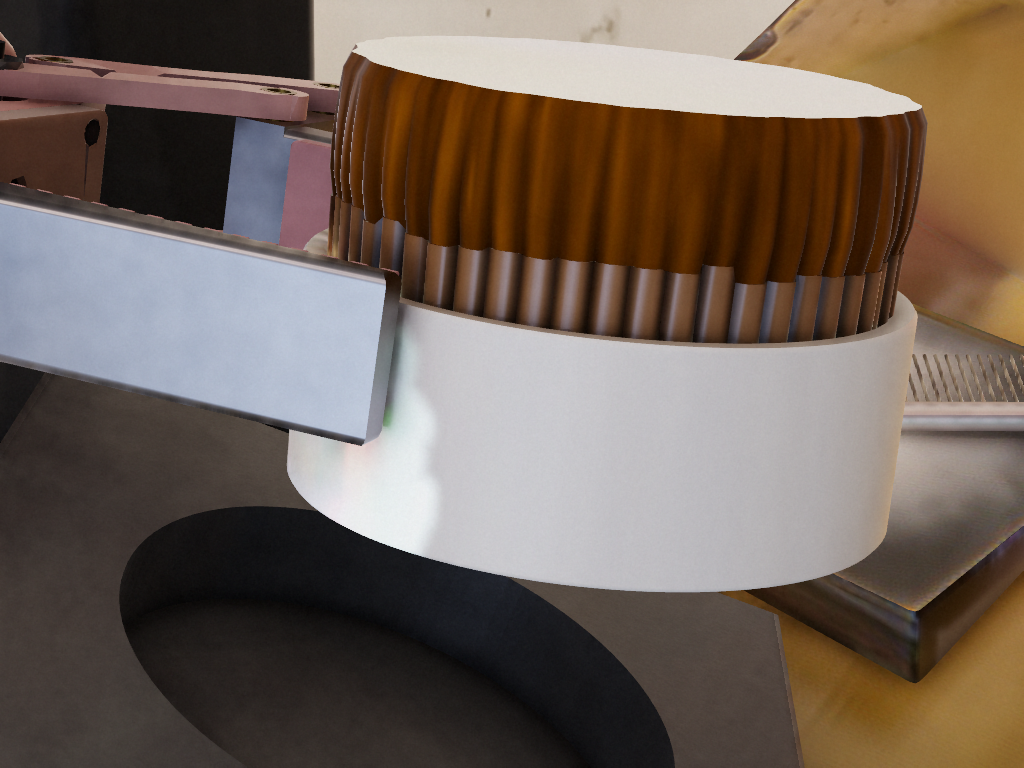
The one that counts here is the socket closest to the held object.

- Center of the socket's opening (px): (403, 666)
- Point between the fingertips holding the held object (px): (597, 325)
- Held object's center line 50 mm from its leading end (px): (624, 123)
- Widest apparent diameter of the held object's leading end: 603 px
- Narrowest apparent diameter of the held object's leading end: 176 px
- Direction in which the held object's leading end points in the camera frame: [-0.10, 0.96, 0.25]
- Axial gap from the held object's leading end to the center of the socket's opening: 38.3 mm
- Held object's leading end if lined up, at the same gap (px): (499, 440)
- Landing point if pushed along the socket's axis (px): (483, 715)
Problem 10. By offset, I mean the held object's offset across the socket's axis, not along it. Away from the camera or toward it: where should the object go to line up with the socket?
Away from it
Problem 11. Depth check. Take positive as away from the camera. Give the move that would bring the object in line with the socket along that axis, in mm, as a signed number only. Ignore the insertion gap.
+3.6
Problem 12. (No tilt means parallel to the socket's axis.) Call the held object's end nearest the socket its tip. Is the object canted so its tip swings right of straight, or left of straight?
Right
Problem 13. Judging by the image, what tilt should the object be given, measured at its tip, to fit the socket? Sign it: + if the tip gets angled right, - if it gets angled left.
-17°
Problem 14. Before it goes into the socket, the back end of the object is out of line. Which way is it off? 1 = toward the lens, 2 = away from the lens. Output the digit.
2
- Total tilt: 18 degrees
